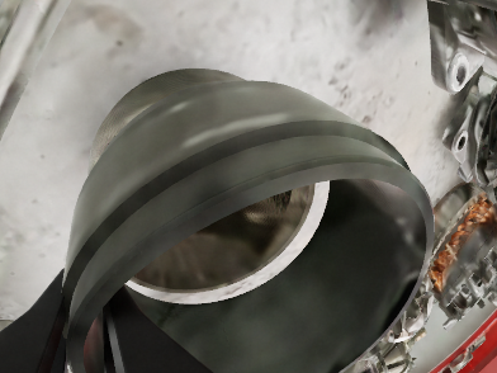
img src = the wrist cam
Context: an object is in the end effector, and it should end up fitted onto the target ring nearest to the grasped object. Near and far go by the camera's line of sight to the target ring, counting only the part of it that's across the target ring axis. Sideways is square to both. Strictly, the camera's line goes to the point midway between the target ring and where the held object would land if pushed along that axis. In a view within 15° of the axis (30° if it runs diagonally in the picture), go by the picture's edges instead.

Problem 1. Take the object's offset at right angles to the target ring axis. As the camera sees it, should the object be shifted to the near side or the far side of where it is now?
the far side
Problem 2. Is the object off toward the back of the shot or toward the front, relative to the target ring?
Toward the front
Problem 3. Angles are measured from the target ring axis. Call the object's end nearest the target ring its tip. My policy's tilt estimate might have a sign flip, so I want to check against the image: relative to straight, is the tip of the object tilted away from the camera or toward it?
The tip is tilted away from the camera.
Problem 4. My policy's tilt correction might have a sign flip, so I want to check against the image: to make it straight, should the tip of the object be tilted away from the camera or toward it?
The tip should be tilted toward the camera.
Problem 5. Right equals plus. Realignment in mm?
-3.5 mm
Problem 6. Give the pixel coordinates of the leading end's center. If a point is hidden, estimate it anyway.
(221, 218)
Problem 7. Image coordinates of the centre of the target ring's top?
(212, 218)
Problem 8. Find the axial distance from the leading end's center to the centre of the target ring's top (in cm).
1.41 cm
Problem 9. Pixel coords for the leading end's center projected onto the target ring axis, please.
(220, 238)
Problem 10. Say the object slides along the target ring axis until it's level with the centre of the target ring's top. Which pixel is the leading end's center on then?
(212, 199)
